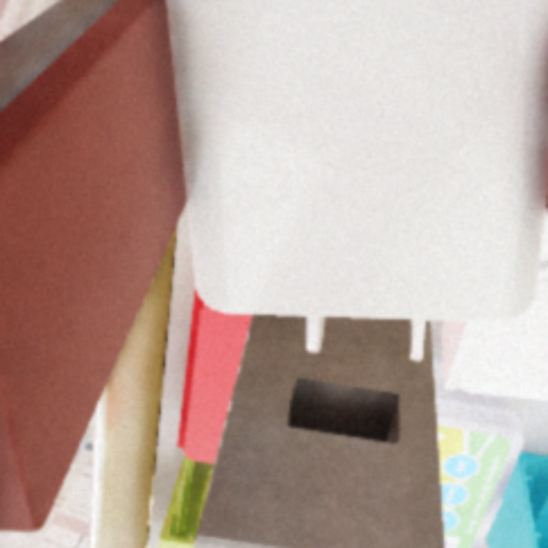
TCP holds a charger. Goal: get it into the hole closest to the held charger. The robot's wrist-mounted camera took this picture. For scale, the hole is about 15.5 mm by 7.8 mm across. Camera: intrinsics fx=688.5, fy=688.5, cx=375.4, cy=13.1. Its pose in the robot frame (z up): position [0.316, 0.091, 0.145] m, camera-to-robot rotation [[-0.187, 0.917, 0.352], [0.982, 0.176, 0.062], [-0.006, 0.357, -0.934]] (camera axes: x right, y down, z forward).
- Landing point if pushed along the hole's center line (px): (343, 440)

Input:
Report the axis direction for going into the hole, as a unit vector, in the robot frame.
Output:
[1.00, 0.00, 0.00]

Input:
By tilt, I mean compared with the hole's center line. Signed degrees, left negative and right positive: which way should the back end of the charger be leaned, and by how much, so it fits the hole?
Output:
+10°

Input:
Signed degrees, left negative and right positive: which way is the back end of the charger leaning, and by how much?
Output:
-10°

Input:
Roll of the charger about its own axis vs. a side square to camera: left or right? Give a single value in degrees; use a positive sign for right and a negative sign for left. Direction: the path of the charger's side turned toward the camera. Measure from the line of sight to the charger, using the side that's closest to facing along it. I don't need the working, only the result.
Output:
-5
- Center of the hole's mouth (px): (345, 409)
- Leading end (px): (365, 347)
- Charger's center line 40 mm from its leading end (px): (366, 55)

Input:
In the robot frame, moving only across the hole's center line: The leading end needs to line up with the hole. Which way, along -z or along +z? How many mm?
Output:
-z, 5 mm
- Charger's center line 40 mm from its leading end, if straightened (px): (434, 64)

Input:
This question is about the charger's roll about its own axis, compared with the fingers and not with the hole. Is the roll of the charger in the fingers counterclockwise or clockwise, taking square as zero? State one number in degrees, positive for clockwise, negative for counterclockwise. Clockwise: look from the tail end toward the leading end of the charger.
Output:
3

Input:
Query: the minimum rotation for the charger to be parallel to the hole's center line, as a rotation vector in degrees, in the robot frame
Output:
[0, 1, -10]
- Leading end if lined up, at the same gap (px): (366, 319)

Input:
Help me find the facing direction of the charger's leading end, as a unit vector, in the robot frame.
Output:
[0.98, 0.18, 0.01]

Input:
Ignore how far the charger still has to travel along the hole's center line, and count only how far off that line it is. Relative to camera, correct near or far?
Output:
Far
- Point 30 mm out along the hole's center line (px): (386, 238)
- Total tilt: 10°
